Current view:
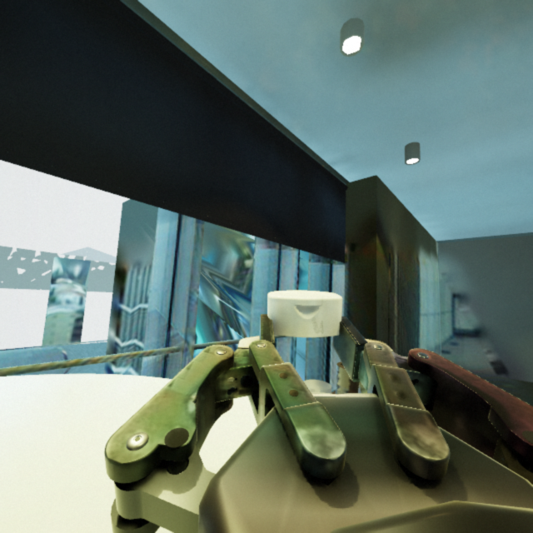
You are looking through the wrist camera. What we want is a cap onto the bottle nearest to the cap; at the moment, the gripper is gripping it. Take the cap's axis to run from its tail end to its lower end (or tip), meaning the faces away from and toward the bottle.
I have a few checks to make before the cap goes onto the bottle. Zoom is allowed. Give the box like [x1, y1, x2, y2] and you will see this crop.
[260, 270, 400, 410]
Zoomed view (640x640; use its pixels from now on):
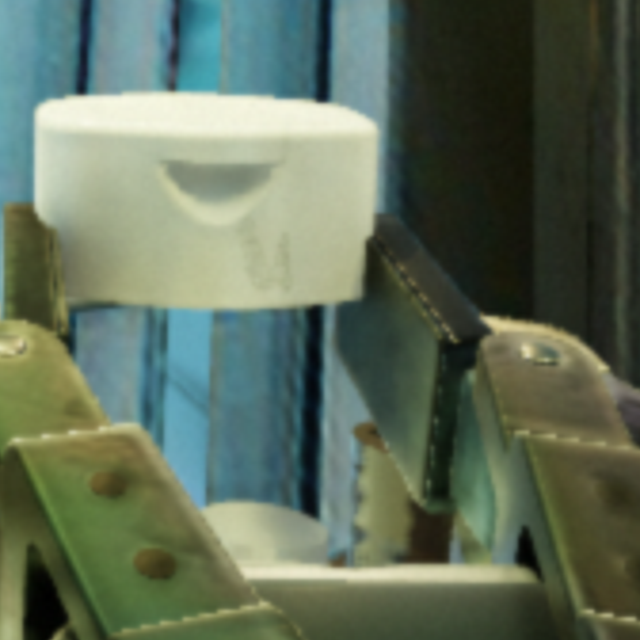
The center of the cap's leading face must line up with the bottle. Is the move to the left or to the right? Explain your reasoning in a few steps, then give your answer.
Lower end at [198, 274], bottle at [260, 523]
Gap along the axis ≈ 32.4 mm
Pushed straight on, it lands at [193, 517]
Its miss has a component of 67.4 px to the left
Scale that way ≈ 7.48 px/mm
Offset = 67.4 / 7.48 = 9.0 mm
=> right
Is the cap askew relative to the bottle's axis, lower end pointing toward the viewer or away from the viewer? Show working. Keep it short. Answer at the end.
If it were straight, the cap would be seen about 83° from end-on
It's seen about 73° from end-on
Its tail end leans 83 - 73 = 10° toward the viewer, so its lower end points away from the viewer
=> away
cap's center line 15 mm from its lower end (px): [201, 168]
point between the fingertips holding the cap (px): [192, 270]
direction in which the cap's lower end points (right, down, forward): [-0.02, 1.00, 0.06]
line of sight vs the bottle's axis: 73°
